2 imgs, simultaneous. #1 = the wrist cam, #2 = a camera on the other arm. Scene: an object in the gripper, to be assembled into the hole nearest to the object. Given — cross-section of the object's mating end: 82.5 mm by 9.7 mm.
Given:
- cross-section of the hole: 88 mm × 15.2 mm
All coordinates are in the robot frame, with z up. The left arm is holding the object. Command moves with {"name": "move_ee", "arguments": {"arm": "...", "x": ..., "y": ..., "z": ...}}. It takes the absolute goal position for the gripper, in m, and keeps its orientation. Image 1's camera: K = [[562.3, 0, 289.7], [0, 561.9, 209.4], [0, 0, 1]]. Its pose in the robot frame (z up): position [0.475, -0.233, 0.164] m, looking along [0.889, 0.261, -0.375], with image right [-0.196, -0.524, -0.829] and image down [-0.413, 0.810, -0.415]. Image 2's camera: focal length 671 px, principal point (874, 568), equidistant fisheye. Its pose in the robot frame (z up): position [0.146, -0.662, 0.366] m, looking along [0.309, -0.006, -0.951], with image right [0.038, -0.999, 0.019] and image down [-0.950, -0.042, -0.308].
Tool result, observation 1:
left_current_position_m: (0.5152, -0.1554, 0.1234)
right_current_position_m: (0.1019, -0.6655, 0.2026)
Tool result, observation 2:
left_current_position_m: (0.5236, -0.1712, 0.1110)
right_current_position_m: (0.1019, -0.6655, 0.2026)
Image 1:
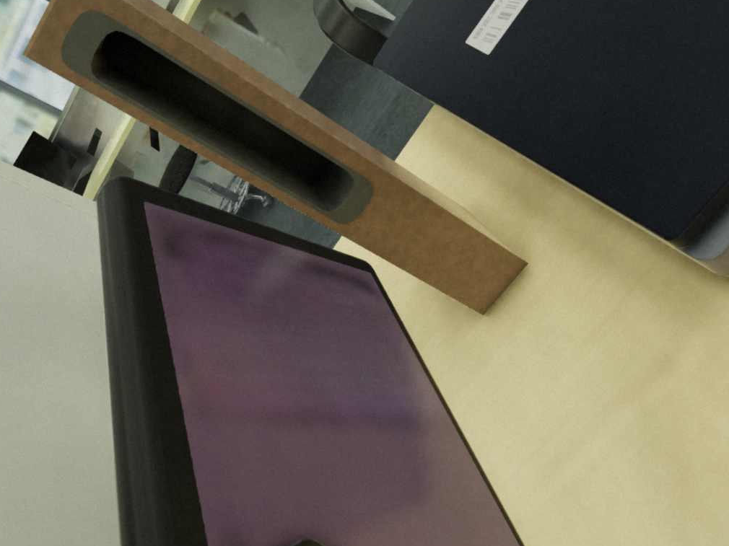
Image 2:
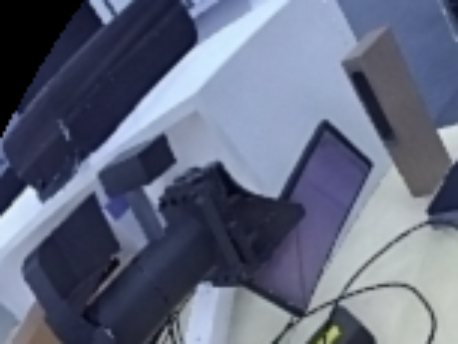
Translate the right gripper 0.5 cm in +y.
{"name": "move_ee", "arguments": {"arm": "right", "x": 0.1019, "y": -0.6605, "z": 0.2026}}

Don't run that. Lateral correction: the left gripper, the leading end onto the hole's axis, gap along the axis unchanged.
{"name": "move_ee", "arguments": {"arm": "left", "x": 0.5236, "y": -0.1849, "z": 0.1197}}
